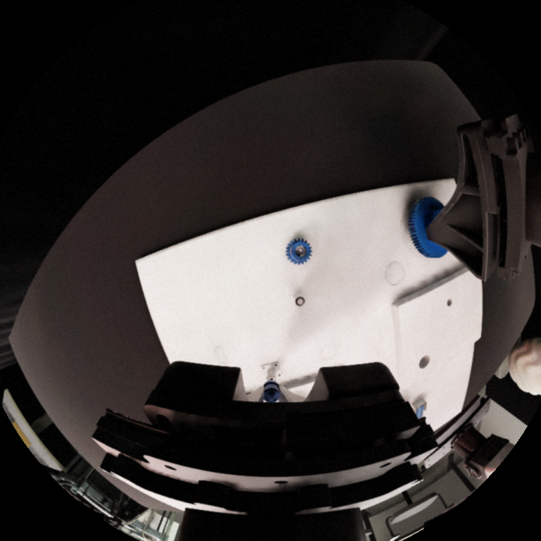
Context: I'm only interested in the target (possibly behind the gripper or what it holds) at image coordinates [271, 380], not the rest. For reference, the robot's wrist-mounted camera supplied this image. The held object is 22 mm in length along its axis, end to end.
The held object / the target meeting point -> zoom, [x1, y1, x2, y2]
[220, 340, 320, 440]
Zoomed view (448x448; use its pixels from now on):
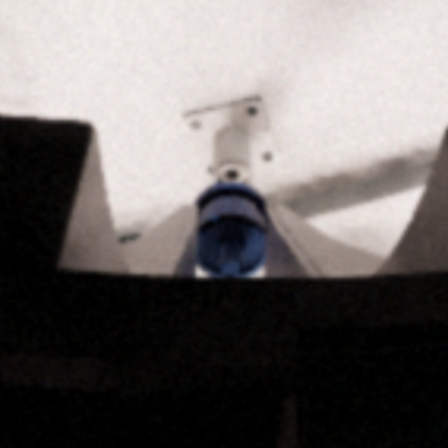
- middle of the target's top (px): (232, 179)
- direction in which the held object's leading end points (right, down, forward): [-0.01, 0.15, 0.99]

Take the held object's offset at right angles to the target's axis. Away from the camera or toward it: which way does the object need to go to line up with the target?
away

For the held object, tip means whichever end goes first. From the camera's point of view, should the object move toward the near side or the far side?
Toward the far side.
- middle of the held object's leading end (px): (230, 215)

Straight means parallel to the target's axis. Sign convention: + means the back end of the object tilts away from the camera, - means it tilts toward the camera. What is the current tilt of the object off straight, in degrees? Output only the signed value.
-12
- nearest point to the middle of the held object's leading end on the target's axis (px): (233, 230)
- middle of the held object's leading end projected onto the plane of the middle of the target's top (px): (229, 164)
